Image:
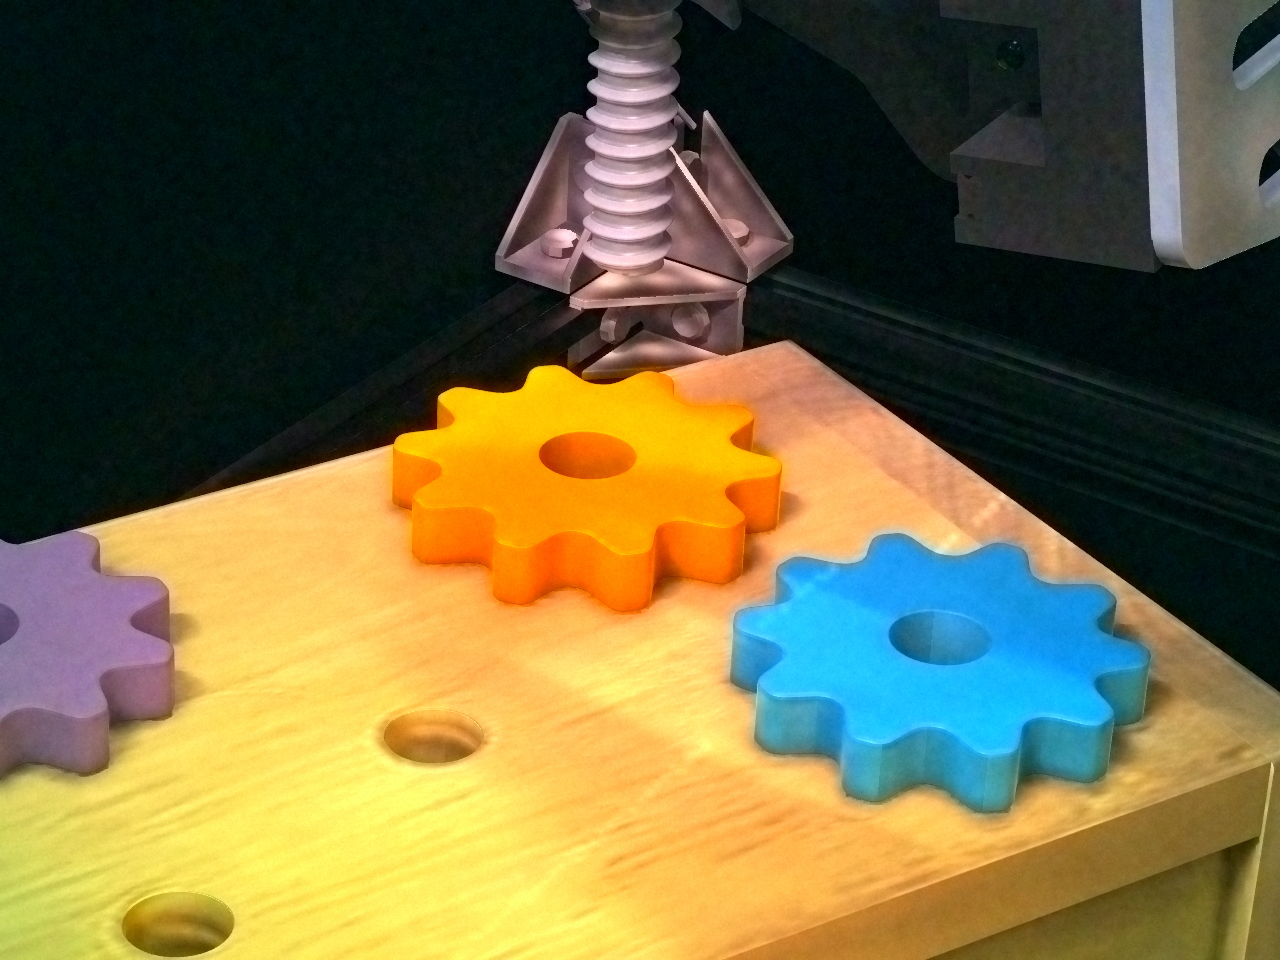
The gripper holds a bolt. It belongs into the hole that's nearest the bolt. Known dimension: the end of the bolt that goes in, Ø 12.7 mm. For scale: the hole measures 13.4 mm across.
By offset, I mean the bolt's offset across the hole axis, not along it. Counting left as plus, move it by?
3.7 mm
